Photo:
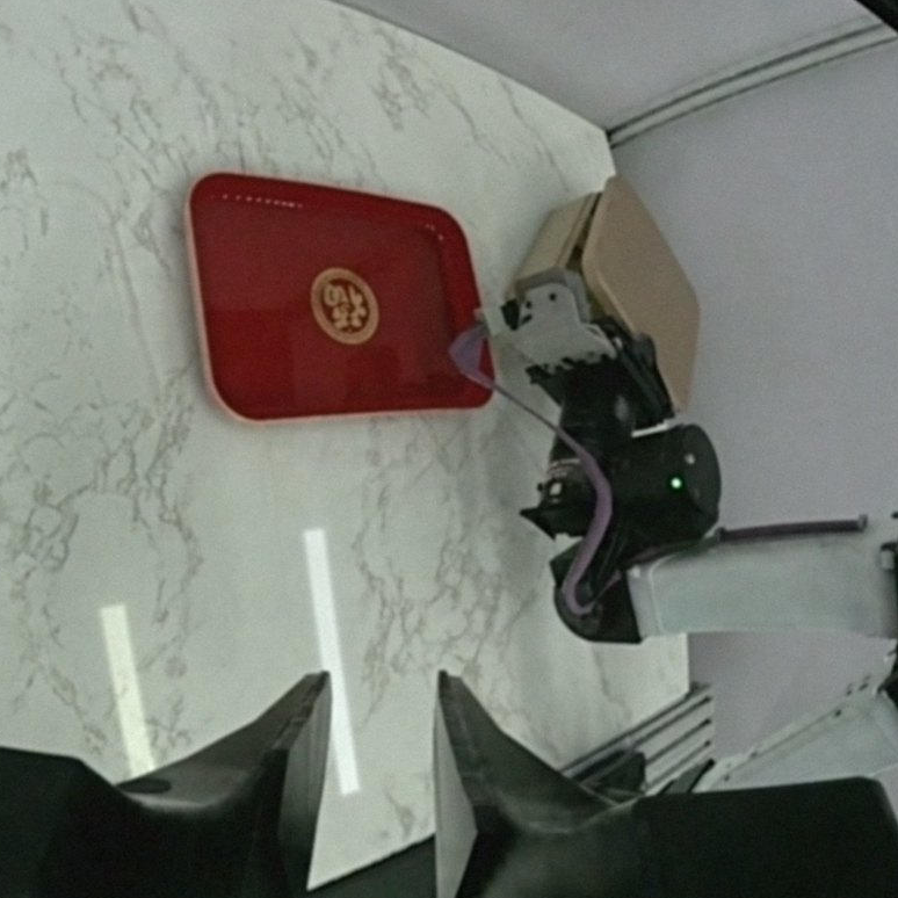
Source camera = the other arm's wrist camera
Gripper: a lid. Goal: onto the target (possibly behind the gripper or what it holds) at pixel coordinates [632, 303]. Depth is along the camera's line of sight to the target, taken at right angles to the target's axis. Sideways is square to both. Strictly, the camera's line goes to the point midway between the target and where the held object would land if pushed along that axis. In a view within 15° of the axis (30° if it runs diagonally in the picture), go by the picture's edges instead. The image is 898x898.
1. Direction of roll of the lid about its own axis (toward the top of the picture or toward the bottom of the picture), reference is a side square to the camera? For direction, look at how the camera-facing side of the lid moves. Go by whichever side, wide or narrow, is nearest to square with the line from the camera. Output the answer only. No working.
down
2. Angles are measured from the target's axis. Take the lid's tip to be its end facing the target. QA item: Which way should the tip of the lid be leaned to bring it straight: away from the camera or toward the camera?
The tip should be leaned 4.2° away from the camera.
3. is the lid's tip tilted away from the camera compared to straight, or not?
no
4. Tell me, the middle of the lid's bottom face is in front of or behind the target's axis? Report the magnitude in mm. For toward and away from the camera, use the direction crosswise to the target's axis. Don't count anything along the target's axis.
Can't tell exactly from this view: somewhere between 2.0 mm behind and 14.0 mm behind. A closer look or another angle would help.
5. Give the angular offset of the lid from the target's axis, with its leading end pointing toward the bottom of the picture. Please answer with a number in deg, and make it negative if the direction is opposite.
0.1
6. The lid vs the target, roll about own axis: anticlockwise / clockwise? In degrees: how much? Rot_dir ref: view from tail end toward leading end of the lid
anticlockwise, 1.1°
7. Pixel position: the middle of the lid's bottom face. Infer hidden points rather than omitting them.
(644, 290)
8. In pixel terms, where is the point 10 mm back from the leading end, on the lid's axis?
(653, 288)
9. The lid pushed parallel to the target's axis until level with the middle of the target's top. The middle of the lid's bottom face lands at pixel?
(633, 294)
